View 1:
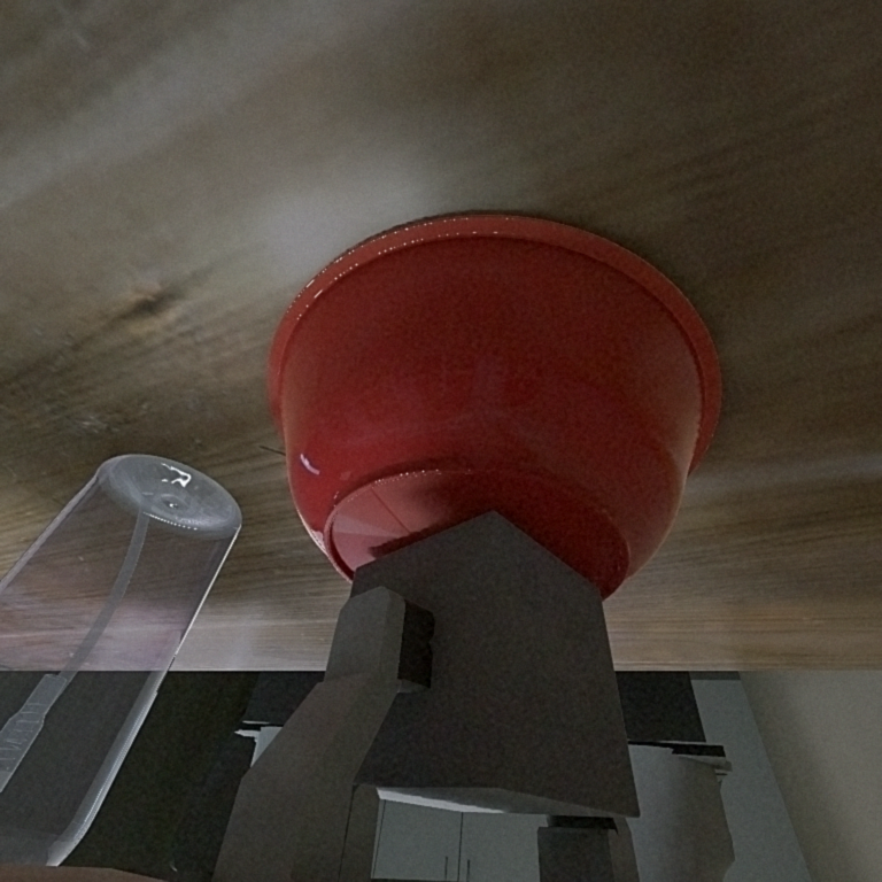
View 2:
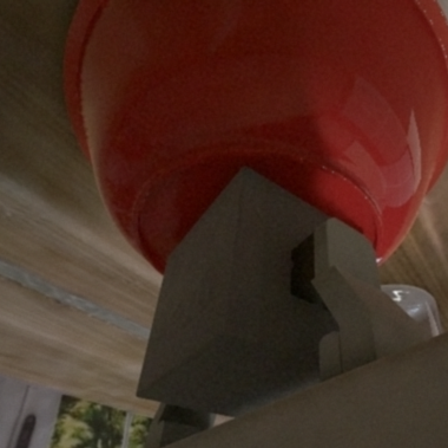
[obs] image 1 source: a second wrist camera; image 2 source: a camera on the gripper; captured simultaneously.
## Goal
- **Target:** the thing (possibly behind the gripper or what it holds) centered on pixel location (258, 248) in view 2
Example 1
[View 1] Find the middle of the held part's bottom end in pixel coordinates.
(477, 577)

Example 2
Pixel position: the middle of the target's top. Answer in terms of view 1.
(470, 563)

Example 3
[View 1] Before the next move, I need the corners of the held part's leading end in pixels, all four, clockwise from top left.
(354, 566), (493, 508), (600, 588), (466, 623)

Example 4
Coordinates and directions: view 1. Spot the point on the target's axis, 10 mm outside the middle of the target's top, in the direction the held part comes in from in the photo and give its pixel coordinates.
(467, 594)

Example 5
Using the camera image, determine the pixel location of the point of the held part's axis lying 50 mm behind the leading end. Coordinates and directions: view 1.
(474, 783)

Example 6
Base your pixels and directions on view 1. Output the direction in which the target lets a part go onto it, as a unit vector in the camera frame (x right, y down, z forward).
[0.12, -0.71, 0.69]

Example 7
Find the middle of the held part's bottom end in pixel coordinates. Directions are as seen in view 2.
(266, 249)

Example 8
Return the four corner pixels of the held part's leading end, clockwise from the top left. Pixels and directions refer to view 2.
(244, 163), (371, 240), (279, 303), (167, 256)

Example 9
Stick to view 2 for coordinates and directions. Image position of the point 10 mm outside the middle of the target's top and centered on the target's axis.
(256, 270)

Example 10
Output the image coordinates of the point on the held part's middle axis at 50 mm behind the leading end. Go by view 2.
(260, 381)

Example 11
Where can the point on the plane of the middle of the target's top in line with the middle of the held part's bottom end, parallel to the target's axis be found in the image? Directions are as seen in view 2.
(266, 243)

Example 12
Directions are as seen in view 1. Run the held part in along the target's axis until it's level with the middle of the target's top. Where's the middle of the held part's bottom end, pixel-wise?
(477, 570)

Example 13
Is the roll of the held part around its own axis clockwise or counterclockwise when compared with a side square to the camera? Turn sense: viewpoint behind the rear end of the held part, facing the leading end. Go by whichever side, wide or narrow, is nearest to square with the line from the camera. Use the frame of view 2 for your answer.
clockwise

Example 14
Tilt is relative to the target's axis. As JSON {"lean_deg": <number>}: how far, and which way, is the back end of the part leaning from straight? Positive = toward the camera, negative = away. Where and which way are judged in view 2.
{"lean_deg": 3}

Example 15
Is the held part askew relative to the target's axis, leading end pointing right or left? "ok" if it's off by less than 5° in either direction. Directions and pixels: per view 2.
ok

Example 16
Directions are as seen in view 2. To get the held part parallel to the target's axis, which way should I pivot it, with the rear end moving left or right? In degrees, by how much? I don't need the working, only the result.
left, 1°

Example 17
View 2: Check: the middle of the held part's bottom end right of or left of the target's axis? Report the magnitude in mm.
right, 2.8 mm

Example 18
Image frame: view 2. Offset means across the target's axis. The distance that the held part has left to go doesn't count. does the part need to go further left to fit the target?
yes

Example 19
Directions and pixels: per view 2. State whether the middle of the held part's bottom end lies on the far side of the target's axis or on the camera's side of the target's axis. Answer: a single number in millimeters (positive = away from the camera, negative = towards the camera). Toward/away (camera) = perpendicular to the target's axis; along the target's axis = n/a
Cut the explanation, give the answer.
-3.3

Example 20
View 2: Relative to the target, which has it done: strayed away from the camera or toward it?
toward

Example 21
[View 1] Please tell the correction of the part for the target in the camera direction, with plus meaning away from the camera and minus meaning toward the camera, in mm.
-3.6 mm

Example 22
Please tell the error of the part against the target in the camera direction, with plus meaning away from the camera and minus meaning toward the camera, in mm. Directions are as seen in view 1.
+3.6 mm
